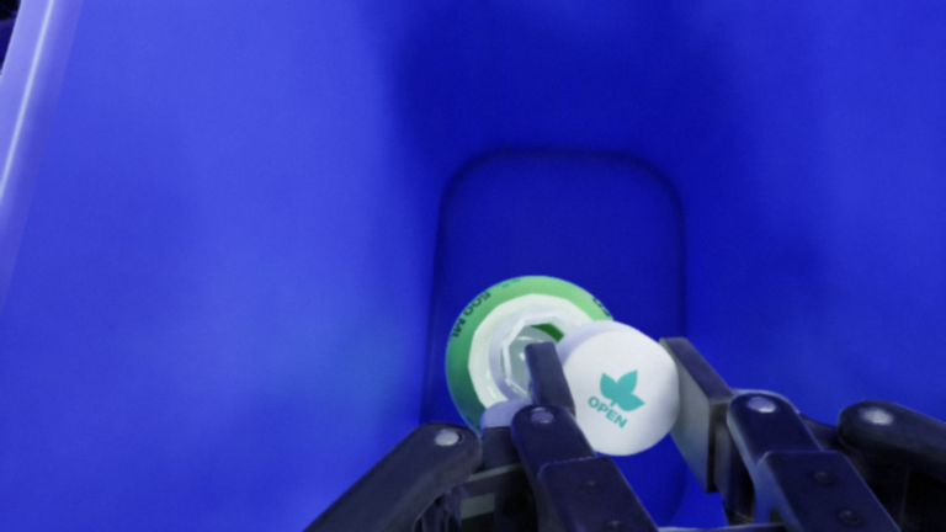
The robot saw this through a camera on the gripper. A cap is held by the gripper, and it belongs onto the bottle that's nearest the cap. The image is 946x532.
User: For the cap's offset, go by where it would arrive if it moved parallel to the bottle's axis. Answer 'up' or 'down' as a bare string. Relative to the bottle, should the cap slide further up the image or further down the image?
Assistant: up

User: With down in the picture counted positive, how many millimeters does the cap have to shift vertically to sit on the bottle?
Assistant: -6.1 mm

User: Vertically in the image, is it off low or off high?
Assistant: Low

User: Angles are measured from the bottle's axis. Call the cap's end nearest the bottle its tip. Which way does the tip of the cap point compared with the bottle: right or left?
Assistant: Left

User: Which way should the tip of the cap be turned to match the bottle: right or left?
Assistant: Right

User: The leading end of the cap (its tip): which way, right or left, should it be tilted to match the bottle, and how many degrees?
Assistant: Right, 2°

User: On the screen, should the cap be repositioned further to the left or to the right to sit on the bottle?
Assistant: It should be repositioned further to the left.

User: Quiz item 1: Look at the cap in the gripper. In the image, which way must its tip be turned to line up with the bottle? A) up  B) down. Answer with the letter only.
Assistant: B

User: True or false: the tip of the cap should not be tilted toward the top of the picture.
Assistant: True
